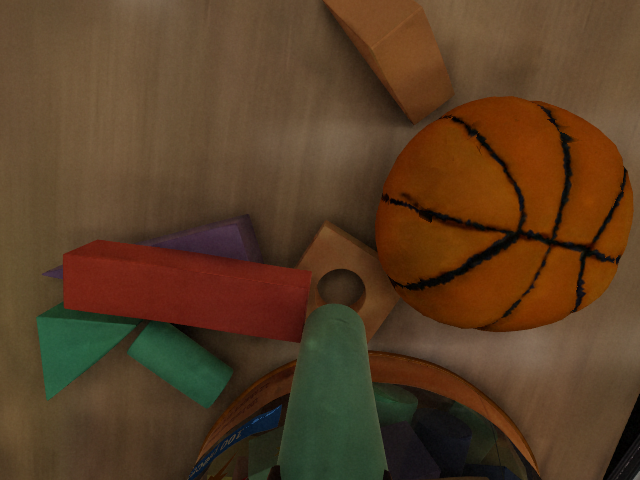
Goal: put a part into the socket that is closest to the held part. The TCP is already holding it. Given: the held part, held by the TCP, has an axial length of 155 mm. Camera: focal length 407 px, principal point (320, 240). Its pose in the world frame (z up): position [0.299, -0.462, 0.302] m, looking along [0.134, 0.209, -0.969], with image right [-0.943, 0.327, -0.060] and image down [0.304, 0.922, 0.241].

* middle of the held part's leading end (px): (334, 331)
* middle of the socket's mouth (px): (340, 294)
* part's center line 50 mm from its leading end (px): (333, 377)
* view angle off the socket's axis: 22°
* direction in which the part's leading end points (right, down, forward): [0.04, -0.22, 0.97]
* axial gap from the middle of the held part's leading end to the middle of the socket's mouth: 56.1 mm
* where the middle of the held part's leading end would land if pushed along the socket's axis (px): (336, 296)
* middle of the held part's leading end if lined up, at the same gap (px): (338, 328)
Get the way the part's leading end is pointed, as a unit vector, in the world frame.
[0.02, 0.01, -1.00]
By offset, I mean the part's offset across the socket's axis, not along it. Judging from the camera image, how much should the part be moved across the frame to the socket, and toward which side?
2.6 mm toward the right
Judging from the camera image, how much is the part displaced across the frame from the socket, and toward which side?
2.6 mm toward the left
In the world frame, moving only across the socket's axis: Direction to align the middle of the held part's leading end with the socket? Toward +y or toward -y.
-y
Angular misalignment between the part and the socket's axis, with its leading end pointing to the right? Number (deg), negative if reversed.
-1
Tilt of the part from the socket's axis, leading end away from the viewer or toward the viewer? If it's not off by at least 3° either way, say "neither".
neither
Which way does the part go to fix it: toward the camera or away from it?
Toward the camera, 2.3 mm.
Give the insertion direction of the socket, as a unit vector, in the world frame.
[0.00, 0.00, -1.00]
